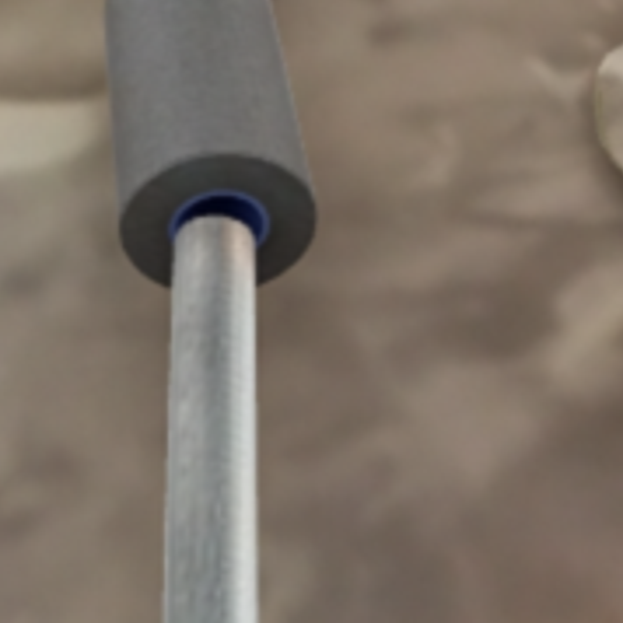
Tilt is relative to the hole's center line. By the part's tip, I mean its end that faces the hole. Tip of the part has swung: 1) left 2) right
2
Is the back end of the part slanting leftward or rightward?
It slants leftward.
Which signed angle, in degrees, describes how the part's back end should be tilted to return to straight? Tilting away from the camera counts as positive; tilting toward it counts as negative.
-2°
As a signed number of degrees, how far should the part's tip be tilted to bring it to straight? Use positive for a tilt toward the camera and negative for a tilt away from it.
-2°
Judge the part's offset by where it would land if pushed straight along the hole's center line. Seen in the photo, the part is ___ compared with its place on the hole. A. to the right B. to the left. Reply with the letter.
B
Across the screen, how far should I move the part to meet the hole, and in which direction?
1 mm to the right
